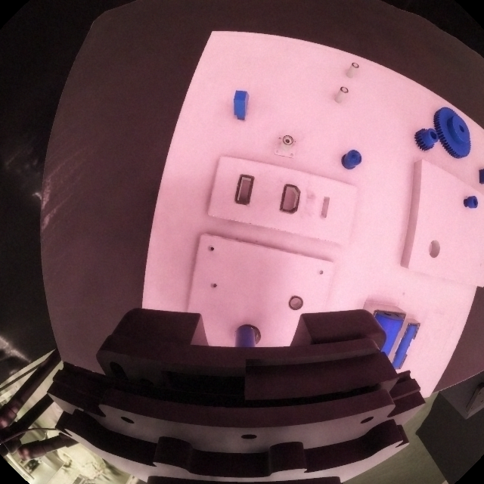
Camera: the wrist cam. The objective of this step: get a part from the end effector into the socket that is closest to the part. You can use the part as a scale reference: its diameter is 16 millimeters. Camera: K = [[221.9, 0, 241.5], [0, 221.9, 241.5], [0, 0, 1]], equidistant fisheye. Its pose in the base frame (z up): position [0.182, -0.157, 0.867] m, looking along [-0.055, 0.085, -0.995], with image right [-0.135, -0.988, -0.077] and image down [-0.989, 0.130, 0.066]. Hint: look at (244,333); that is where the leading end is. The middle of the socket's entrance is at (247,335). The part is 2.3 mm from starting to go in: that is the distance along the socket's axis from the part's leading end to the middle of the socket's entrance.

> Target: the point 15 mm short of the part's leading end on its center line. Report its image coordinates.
(244,342)
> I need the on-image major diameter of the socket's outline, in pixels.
20 px
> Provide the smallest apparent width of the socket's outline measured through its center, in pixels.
17 px
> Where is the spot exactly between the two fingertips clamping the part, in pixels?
(243,353)
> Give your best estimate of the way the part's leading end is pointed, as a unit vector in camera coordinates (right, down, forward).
[0.01, -0.09, 1.00]
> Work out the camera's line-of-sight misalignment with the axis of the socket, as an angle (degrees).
28 degrees
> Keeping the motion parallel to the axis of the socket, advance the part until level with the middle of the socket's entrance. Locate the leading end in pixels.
(245,332)
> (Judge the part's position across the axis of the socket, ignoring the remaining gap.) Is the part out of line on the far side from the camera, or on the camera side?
On the camera side, 2.8 mm.
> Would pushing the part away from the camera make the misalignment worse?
No
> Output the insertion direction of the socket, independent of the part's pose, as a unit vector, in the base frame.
[0.00, 0.00, -1.00]
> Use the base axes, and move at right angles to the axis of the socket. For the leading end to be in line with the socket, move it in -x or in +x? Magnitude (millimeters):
-x, 3.4 mm
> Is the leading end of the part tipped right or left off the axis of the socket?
Left
